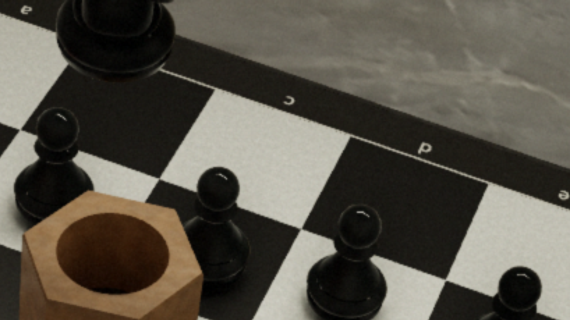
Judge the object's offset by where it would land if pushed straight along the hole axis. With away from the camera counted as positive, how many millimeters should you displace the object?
-5.8 mm

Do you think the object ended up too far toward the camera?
No

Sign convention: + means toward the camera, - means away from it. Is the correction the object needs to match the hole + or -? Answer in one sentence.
The correction is +.

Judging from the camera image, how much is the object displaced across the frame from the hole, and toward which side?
2.6 mm toward the left
